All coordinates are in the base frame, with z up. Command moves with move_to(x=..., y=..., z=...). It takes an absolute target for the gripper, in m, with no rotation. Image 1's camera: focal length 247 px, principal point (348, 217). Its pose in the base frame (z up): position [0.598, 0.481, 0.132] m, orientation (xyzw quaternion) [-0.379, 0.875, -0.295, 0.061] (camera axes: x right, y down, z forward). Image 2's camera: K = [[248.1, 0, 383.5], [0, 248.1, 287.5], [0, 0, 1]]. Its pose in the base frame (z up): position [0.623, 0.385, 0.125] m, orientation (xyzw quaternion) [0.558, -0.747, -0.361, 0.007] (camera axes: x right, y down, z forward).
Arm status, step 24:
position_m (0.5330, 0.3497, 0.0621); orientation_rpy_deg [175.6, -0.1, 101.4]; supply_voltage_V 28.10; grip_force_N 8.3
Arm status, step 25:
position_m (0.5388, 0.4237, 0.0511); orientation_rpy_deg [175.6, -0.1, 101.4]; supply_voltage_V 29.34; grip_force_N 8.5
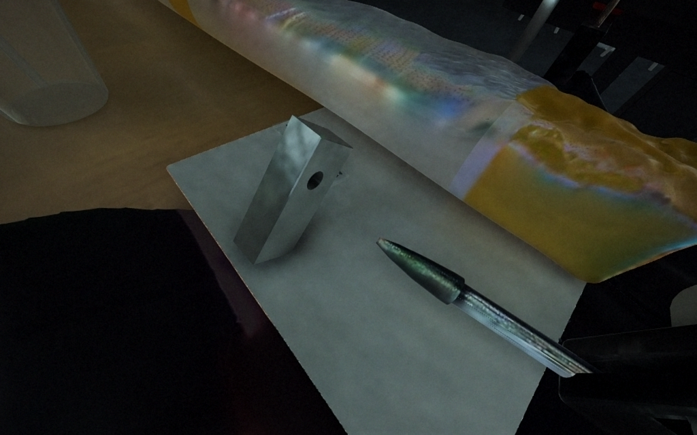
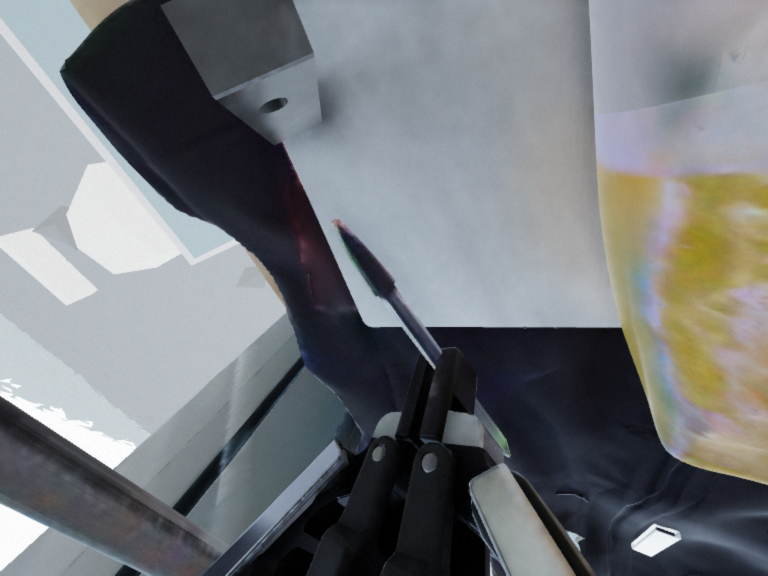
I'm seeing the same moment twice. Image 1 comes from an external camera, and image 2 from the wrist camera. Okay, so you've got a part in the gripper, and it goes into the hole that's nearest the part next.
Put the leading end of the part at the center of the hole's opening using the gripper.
move_to(x=0.5713, y=0.4234, z=0.0531)
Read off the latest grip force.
8.5 N
